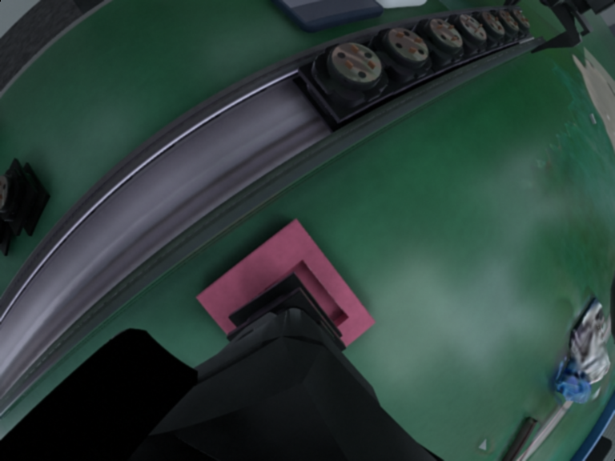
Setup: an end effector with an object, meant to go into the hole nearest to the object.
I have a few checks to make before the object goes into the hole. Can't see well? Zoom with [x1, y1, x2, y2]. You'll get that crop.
[200, 170, 430, 400]
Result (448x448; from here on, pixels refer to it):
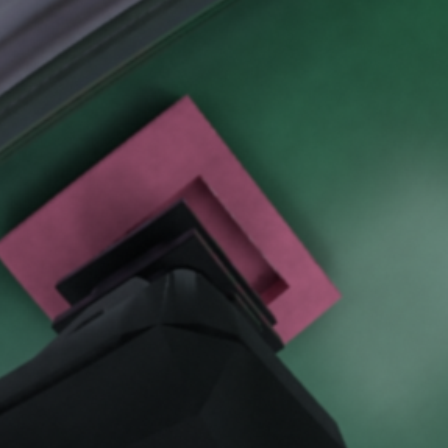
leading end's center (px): (167, 302)
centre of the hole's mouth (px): (191, 277)
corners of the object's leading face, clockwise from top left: (56, 281), (182, 196), (275, 316), (156, 388)
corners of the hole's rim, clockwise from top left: (86, 262), (200, 173), (290, 286), (182, 370)
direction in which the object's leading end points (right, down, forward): [-0.10, -0.15, 0.98]
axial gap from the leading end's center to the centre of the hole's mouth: 17.4 mm
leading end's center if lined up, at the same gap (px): (198, 294)
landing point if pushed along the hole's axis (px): (163, 284)
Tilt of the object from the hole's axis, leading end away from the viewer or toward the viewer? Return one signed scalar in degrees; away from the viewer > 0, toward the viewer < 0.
-9
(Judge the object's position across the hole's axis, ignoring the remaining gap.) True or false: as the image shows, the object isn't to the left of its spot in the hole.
False
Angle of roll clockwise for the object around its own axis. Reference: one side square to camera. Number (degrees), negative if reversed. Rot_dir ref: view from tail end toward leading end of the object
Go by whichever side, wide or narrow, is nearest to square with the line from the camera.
-34
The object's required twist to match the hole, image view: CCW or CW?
CCW
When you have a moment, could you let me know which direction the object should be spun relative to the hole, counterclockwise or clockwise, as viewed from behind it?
Counterclockwise
